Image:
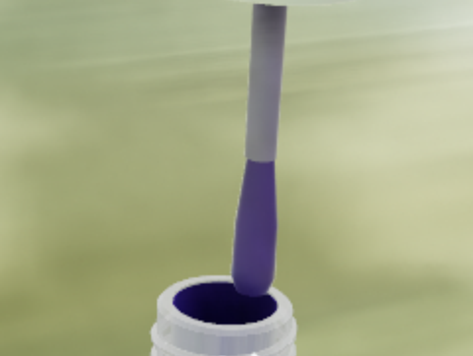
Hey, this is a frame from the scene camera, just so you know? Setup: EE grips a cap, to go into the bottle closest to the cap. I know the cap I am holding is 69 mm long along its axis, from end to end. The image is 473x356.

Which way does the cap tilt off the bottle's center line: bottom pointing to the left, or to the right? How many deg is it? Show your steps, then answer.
Bottom at (252, 290)
20 mm back along its center line: (265, 70)
If it were straight, that would be at (264, 70)
The difference has a component of 1.2 px to the right
At about 12.04 px/mm, that's 1.2 / 12.04 = 0.1 mm
Its back end leans asin(0.1 / 20) = 0° that way
So: 0 degrees
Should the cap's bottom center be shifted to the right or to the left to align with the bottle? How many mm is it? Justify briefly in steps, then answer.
Bottom at (252, 290), bottle at (225, 301)
Gap along the axis ≈ 0.5 mm
Pushed straight in, it lands at (251, 295)
Its miss has a component of 25.9 px to the right
Scale that way ≈ 11.27 px/mm
Offset = 25.9 / 11.27 = 2.3 mm
So: 2.3 mm left
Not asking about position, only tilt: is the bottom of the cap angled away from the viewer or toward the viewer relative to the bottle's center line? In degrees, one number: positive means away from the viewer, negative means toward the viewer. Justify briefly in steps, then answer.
Bottom at (252, 290)
20 mm back along its center line: (265, 70)
If it were straight, that would be at (264, 70)
The difference has a component of 0.6 px away from the viewer
At about 3.63 px/mm, that's 0.6 / 3.63 = 0.2 mm
Its back end leans asin(0.2 / 20) = 1° that way, so its bottom points toward the viewer
So: -1
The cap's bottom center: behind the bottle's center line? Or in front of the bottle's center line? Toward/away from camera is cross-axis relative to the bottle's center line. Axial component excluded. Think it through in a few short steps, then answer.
Bottom at (252, 290), bottle at (225, 301)
Gap along the axis ≈ 0.5 mm
Pushed straight in, it lands at (251, 295)
Its miss has a component of 8.2 px away from the viewer
Scale that way ≈ 4.77 px/mm
Offset = 8.2 / 4.77 = 1.7 mm
So: behind
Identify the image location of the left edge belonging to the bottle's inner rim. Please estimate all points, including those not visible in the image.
(174, 298)
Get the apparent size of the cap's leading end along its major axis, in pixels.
44
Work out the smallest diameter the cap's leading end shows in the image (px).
18
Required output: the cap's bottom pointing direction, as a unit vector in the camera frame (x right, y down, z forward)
[-0.09, 0.87, 0.49]
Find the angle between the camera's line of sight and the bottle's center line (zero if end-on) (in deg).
65
